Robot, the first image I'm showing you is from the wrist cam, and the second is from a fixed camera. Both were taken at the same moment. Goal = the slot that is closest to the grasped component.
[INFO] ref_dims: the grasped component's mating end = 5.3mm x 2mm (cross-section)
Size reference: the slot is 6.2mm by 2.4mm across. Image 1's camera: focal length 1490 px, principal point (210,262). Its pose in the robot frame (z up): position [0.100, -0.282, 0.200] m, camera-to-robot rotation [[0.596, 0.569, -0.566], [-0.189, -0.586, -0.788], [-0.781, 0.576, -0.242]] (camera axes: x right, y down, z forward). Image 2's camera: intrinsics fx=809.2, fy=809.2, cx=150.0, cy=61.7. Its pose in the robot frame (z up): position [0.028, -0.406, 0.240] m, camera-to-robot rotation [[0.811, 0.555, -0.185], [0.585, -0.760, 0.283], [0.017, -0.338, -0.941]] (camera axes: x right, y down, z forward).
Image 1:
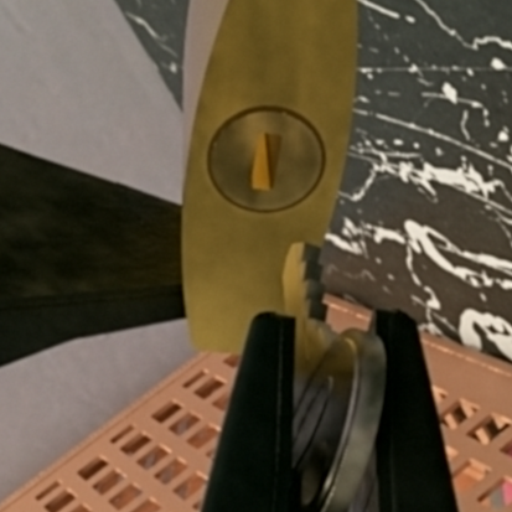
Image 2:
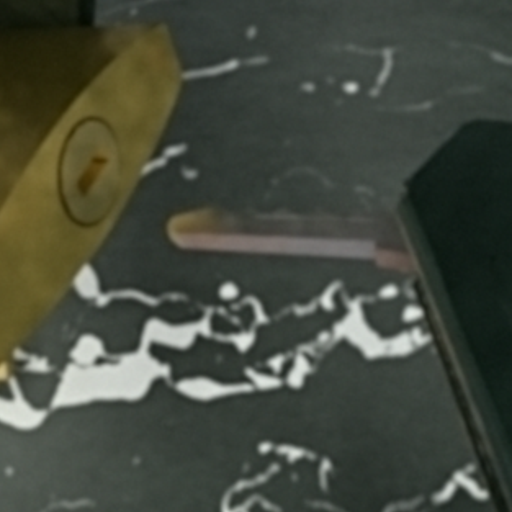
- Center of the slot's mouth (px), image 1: (266,161)
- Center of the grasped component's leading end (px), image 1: (297,253)
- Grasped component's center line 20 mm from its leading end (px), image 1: (310,363)
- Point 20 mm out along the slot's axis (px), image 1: (276,262)
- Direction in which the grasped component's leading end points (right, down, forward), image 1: [0.00, -0.46, 0.89]
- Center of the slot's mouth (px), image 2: (92,171)
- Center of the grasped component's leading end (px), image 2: (171,228)
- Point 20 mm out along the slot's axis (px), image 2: (266,181)
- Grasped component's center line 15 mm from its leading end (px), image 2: (317,234)
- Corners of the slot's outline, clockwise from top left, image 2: (101,144), (108,160), (83,199), (75,183)
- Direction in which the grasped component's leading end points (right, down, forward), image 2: [-0.88, 0.06, 0.47]
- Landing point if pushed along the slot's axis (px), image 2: (84,220)
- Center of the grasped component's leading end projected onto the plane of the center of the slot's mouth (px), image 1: (291,202)
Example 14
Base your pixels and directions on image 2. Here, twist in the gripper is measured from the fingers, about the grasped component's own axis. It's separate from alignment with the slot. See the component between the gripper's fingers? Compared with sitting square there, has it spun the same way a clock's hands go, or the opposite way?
It has spun the same way as a clock's hands, by 11.7°.
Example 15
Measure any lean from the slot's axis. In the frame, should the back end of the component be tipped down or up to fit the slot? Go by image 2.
down
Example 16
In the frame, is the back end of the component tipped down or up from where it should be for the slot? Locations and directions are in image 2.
up
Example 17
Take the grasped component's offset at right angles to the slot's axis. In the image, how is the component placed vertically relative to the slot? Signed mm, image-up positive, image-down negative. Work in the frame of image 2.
-5.2 mm
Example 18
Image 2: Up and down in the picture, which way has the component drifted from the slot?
Down
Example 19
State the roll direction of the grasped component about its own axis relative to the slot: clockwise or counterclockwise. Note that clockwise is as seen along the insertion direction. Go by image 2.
Clockwise
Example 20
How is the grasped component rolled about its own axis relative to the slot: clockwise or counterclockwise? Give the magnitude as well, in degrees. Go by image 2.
11.2° clockwise
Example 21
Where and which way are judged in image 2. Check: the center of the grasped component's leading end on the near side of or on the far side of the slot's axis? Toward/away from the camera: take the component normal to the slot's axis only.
Near side
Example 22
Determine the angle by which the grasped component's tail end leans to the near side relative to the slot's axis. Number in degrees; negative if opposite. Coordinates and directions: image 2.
-1.0
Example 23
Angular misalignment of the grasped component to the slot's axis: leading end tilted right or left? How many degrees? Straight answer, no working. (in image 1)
0.4° right
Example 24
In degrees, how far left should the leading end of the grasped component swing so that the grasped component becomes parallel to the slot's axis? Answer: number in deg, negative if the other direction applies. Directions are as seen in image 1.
0.4
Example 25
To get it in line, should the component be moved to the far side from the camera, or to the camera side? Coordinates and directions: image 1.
To the camera side, 4.9 mm.
